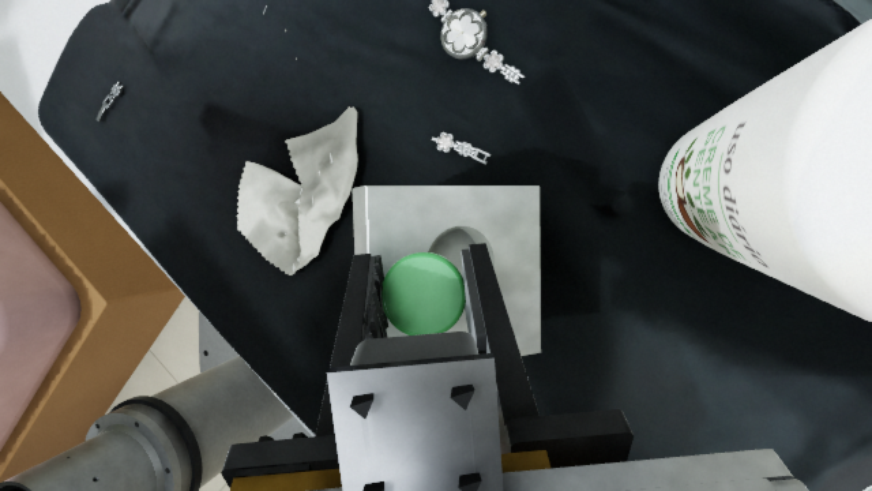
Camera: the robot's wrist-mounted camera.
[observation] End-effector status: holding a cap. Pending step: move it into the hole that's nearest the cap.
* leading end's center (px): (425, 290)
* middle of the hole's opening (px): (461, 264)
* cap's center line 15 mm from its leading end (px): (424, 293)
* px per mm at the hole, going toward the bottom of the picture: 2.2
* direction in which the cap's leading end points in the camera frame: [0.01, 0.02, 1.00]
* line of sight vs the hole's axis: 27 degrees
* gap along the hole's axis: 10.5 mm
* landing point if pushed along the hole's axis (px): (416, 286)

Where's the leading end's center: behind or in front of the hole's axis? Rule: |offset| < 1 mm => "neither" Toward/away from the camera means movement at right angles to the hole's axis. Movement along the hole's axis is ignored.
in front

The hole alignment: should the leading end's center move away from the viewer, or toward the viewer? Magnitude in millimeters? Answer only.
18.4 mm away

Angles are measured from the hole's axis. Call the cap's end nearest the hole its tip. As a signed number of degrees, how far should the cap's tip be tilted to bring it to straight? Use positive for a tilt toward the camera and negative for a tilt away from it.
+25°

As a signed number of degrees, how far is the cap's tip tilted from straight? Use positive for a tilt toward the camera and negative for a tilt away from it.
-25°

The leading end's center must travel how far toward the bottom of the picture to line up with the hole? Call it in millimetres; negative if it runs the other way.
-15.3
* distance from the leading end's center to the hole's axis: 23.9 mm
